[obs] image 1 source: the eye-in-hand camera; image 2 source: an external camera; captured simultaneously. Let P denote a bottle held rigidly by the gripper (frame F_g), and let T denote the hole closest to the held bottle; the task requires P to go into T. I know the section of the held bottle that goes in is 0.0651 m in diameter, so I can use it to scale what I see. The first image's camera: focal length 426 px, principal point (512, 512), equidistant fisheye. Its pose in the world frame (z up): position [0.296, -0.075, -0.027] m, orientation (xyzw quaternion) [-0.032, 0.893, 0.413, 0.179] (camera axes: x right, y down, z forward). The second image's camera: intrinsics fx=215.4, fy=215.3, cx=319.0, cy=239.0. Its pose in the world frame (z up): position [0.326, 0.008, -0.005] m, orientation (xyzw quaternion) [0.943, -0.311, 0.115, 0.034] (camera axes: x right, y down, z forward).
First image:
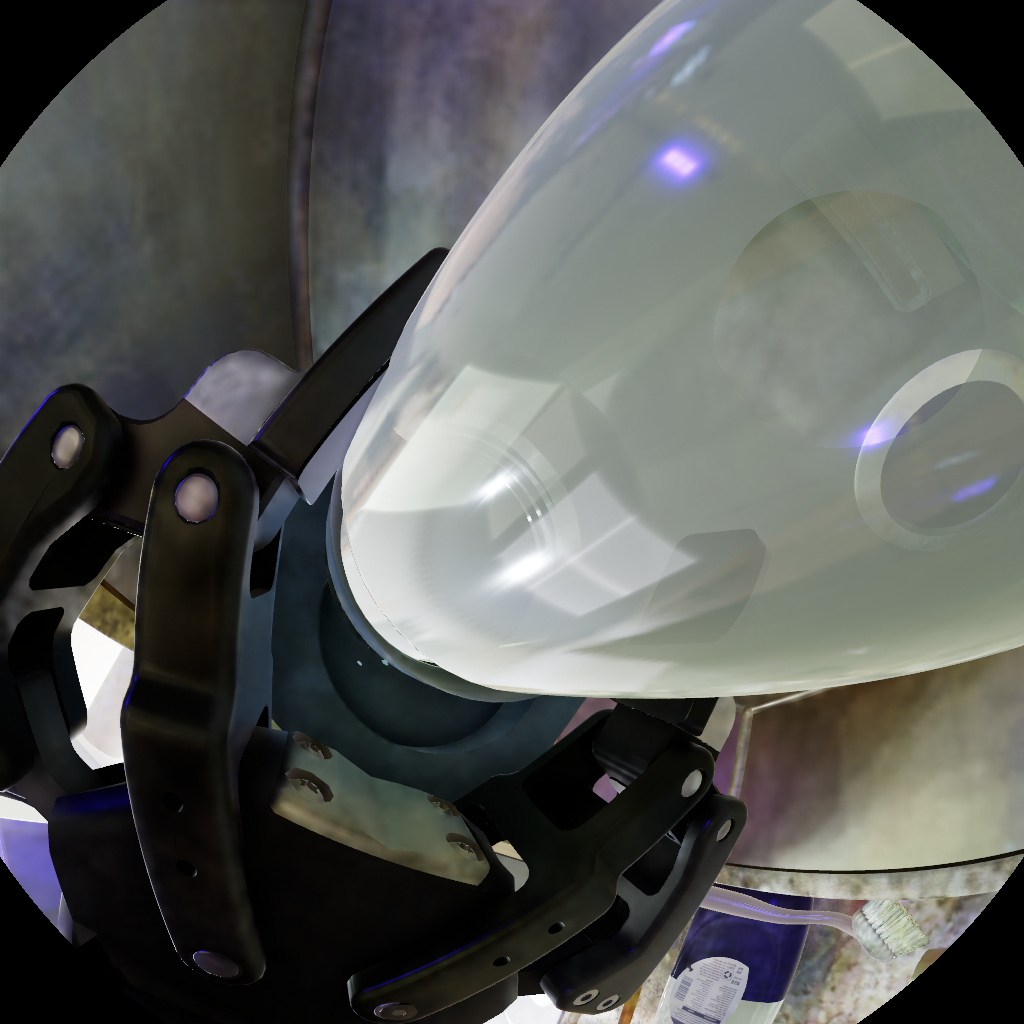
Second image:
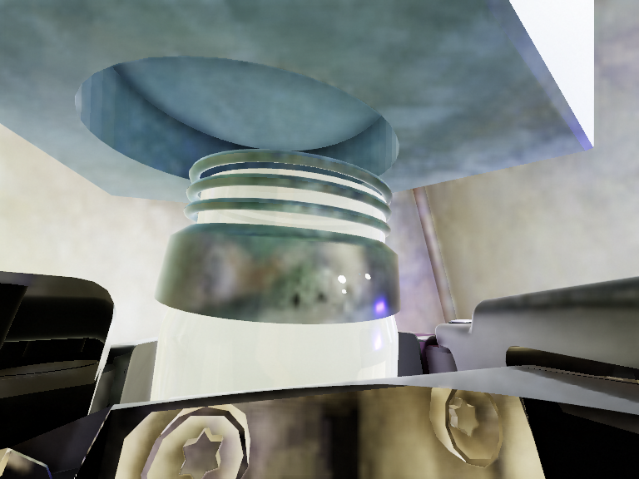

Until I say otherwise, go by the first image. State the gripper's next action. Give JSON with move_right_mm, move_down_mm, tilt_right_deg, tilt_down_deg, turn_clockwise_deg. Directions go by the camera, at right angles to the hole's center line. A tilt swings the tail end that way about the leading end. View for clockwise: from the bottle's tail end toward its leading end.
{"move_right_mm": 3.5, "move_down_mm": 17.6, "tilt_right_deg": -3, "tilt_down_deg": -5, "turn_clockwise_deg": 0}
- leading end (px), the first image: (441, 559)
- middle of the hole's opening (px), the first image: (444, 628)
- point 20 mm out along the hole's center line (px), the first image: (477, 614)
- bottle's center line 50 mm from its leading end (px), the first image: (560, 496)
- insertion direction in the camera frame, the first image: [-0.50, 0.40, 0.77]
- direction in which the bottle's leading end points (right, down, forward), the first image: [-0.53, 0.30, 0.79]
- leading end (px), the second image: (295, 194)
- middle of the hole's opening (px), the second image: (264, 164)
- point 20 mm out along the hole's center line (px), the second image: (263, 240)
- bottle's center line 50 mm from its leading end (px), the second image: (281, 347)
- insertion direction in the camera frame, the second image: [0.02, -1.00, 0.01]
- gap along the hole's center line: 4.2 mm
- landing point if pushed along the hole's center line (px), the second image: (296, 182)
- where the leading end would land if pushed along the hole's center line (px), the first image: (436, 563)
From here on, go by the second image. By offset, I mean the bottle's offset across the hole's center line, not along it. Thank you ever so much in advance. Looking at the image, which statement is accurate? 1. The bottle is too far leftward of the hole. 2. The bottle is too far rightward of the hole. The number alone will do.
2
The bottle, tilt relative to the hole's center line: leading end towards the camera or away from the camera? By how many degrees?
away, 4 deg
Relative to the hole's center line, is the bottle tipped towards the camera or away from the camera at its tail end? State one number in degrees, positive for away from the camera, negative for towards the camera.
-4
